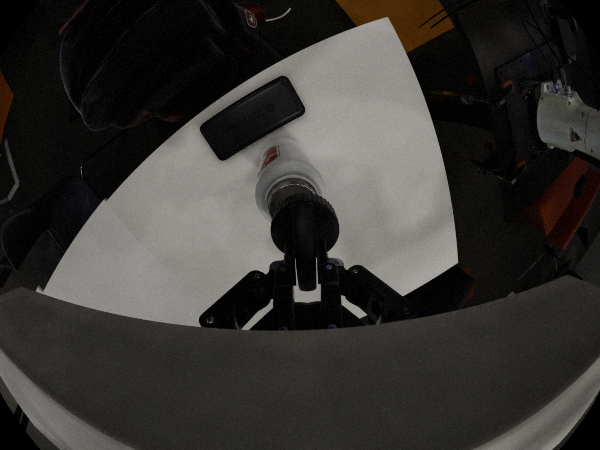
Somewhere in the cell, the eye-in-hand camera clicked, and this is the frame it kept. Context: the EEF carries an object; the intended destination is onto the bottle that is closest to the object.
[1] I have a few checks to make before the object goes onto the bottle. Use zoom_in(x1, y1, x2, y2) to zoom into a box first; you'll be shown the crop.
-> zoom_in(200, 120, 340, 260)
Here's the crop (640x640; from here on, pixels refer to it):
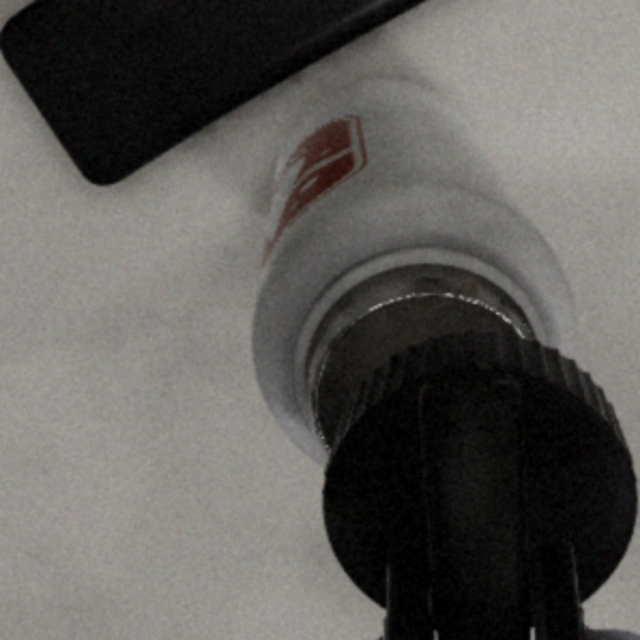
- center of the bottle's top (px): (429,401)
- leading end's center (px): (479,462)
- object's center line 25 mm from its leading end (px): (480,521)
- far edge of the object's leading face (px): (506,578)
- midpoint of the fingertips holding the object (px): (482,585)
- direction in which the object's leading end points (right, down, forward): [0.00, -0.51, 0.86]
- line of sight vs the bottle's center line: 26°
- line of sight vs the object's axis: 30°
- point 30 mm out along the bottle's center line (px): (441,460)
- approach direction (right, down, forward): [-0.12, -0.49, 0.86]
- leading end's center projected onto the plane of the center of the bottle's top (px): (469,428)
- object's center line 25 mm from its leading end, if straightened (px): (494,519)
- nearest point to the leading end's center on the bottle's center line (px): (436,435)
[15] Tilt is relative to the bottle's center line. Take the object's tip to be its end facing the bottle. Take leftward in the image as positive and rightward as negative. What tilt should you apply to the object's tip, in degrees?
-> 7°
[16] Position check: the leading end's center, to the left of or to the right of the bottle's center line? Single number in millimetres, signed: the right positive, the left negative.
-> 8.1
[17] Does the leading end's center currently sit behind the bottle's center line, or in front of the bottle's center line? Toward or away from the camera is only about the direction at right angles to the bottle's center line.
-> behind
